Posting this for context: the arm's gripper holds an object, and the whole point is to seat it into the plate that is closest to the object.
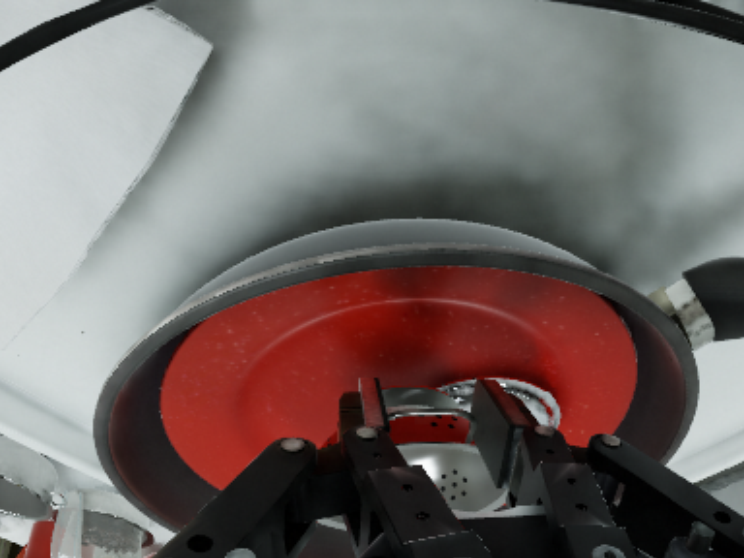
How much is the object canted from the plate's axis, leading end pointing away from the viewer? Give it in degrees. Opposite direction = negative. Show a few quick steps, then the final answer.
If it were straight, the object would be seen about 57° from end-on
It's seen about 59° from end-on
Its rear end leans 59 - 57 = 2° away from the viewer, so its leading end points toward the viewer
Answer: -2
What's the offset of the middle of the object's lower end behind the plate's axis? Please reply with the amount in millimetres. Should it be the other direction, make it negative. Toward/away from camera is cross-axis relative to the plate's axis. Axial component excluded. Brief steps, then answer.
Leading end at (400, 418), plate at (404, 441)
Gap along the axis ≈ 6.7 mm
Pushed straight in, it lands at (399, 407)
Its miss has a component of 34.3 px toward the viewer
Scale that way ≈ 1.04 px/mm
Offset = 34.3 / 1.04 = 33.0 mm
Answer: -33.0
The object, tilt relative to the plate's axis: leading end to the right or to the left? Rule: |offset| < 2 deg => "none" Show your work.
Leading end at (400, 418)
20 mm back along its center line: (403, 456)
If it were straight, that would be at (404, 455)
The difference has a component of 0.6 px to the left
At about 2.21 px/mm, that's 0.6 / 2.21 = 0.3 mm
Its rear end leans asin(0.3 / 20) = 1° that way, so its leading end points to the right
Answer: none
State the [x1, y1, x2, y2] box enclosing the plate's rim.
[168, 253, 629, 523]
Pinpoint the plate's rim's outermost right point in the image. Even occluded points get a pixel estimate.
(620, 415)
